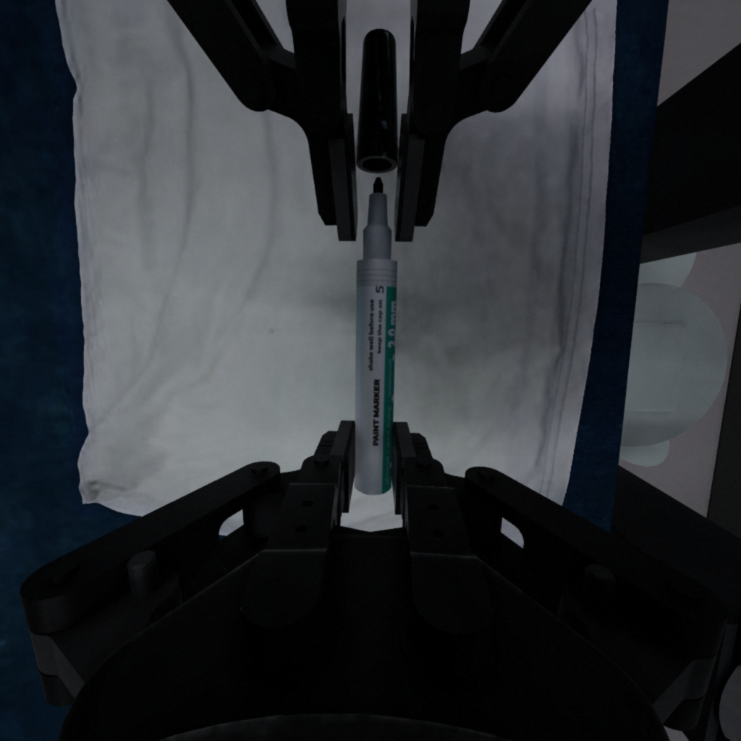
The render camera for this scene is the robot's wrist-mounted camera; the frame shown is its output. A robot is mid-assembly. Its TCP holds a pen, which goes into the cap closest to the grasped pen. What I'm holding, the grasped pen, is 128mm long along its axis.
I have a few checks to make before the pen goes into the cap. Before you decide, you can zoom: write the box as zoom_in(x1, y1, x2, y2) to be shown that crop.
zoom_in(330, 130, 450, 250)
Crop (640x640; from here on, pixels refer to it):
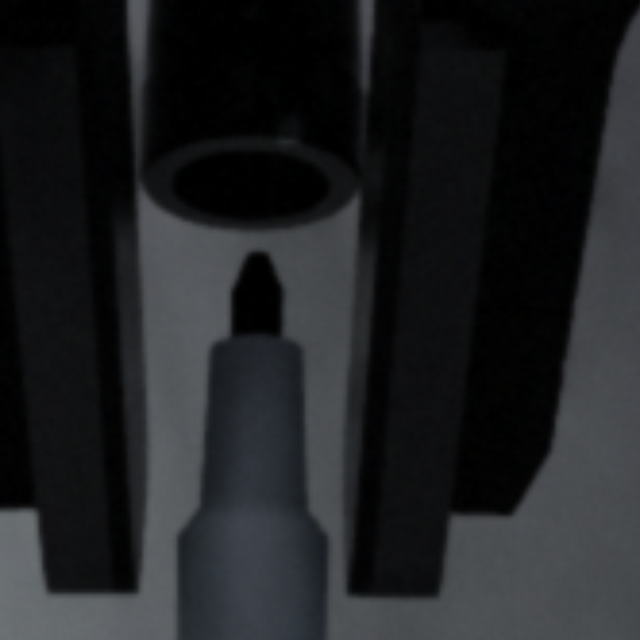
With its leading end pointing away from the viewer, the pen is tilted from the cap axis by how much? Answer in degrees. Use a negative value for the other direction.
0
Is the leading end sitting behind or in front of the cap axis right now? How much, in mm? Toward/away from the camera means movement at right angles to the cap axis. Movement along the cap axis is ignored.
1.7 mm in front
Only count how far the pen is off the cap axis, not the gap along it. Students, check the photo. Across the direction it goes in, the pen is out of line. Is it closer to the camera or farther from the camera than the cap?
Closer
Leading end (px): (258, 254)
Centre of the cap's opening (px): (250, 186)
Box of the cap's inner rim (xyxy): [172, 150, 329, 219]
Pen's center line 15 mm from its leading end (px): (254, 472)
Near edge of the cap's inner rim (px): (251, 149)
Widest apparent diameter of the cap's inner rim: 157 px
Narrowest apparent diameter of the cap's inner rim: 69 px
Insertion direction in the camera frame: [0.02, -0.99, -0.14]
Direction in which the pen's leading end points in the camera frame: [0.02, -0.99, -0.15]
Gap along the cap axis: 5.3 mm
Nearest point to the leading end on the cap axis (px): (248, 263)
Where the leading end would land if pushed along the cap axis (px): (259, 175)
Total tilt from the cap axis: 0°
